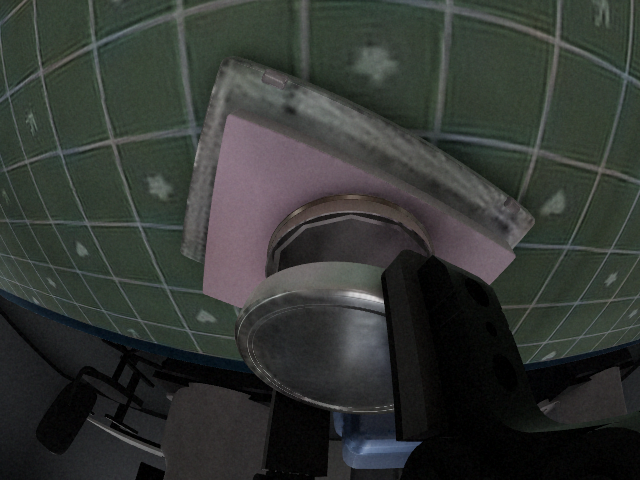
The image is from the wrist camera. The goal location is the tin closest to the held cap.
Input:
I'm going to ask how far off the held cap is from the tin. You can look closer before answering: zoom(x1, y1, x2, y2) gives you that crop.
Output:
zoom(160, 90, 470, 400)
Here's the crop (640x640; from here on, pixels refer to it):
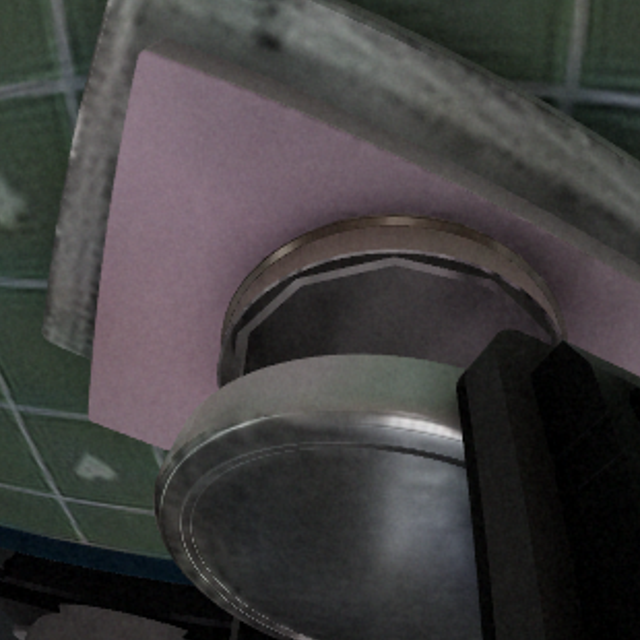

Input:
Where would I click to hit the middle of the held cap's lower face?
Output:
(387, 530)

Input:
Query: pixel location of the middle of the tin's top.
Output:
(393, 402)

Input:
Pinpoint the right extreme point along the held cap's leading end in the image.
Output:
(608, 547)

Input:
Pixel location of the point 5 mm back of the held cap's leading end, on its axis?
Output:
(382, 558)

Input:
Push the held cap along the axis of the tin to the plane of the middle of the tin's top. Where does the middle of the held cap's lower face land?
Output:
(391, 400)

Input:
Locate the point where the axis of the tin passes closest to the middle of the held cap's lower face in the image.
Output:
(389, 532)

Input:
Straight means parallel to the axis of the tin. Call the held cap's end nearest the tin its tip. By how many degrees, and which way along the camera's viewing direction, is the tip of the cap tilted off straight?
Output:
3° away from the camera

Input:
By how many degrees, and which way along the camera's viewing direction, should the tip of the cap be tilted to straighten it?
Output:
3° toward the camera

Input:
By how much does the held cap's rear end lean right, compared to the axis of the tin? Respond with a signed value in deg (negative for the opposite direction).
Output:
-7
